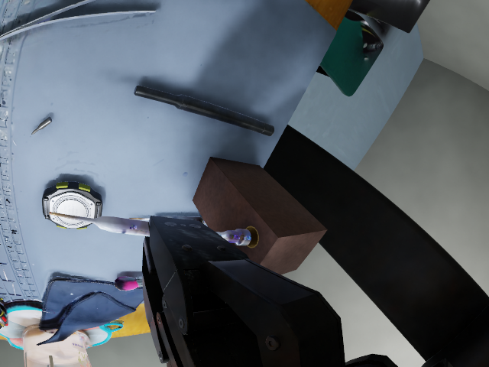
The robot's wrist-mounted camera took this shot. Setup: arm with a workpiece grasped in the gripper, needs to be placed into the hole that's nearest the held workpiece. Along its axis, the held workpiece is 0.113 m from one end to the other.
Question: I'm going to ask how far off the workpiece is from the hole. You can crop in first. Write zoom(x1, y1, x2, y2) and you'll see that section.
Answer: zoom(200, 200, 300, 300)
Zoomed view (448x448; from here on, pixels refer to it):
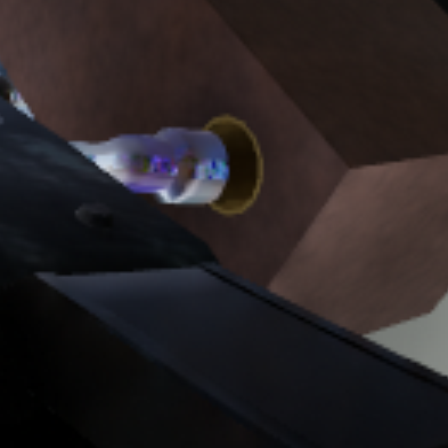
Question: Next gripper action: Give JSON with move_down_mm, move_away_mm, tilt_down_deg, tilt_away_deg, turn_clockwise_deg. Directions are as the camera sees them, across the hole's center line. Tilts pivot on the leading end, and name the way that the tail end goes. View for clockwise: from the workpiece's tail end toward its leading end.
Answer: {"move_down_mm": 0.0, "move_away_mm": -2.0, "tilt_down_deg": 7, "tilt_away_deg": -1, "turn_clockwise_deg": 0}
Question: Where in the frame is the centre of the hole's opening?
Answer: (226, 165)
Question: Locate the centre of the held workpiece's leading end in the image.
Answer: (204, 167)
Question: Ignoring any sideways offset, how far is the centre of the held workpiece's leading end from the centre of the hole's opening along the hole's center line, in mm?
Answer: 2.5 mm
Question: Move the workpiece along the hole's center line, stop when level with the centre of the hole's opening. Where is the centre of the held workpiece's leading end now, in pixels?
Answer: (217, 166)
